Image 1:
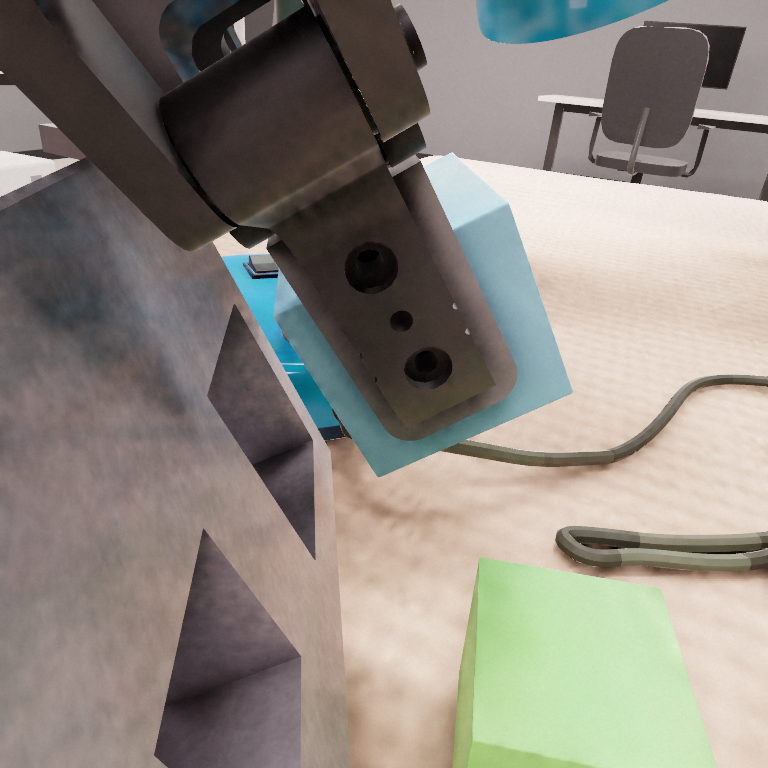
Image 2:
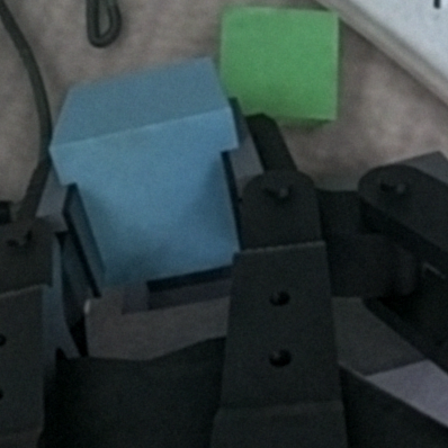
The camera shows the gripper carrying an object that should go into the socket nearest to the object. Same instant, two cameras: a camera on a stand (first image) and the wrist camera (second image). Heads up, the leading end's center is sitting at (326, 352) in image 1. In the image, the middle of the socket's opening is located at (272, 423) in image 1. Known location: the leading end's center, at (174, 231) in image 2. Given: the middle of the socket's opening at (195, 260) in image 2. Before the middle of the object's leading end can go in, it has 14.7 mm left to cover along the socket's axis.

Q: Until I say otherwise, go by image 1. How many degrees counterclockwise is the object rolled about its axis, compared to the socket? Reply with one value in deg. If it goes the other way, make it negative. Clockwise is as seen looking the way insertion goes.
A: 2
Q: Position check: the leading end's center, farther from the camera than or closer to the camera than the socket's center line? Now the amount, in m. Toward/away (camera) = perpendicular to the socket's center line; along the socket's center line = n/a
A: closer, 0.001 m
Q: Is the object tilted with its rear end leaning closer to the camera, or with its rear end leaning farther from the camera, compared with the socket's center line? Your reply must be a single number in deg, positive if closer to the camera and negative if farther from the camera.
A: 3
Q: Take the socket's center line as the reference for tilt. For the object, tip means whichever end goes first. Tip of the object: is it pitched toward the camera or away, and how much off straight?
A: Away, 3°
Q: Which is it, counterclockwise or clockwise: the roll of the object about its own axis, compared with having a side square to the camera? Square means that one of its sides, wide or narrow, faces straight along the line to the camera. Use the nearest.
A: counterclockwise
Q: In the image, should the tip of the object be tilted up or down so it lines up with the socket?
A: up
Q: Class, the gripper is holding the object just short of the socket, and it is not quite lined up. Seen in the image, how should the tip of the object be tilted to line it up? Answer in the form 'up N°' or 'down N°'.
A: up 3°
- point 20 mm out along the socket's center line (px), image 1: (371, 382)
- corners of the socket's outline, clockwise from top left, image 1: (234, 302), (313, 440), (315, 562), (206, 396)
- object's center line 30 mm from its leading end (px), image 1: (481, 277)
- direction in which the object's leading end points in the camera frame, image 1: [-0.90, 0.42, 0.14]
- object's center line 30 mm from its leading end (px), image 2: (146, 119)
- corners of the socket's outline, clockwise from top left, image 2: (131, 237), (257, 211), (275, 287), (120, 315)
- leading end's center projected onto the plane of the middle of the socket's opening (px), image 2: (187, 279)
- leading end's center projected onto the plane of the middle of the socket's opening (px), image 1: (252, 383)
